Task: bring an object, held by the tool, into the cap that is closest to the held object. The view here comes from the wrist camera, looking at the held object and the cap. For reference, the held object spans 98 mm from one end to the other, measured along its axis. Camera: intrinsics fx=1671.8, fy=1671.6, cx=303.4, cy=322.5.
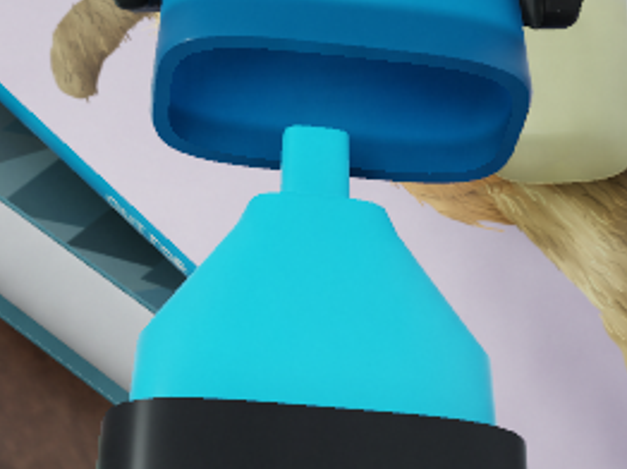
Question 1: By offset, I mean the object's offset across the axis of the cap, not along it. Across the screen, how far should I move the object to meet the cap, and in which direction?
1.7 mm to the right

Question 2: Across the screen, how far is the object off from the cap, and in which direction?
1.7 mm to the left

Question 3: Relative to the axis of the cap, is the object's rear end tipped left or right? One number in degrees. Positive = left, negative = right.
1

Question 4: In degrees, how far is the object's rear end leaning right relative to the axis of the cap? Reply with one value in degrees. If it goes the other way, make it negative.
-1

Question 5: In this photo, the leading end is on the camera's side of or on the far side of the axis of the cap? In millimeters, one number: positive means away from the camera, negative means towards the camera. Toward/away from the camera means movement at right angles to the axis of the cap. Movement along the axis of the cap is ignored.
0.7

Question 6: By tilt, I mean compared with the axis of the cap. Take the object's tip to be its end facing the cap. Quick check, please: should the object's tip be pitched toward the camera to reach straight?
No
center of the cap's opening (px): (339, 113)
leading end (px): (315, 126)

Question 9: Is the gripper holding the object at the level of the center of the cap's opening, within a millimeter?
yes
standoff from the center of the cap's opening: 0.7 mm
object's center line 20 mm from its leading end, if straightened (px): (314, 355)
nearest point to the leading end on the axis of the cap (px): (339, 120)
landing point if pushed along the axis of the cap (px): (315, 119)
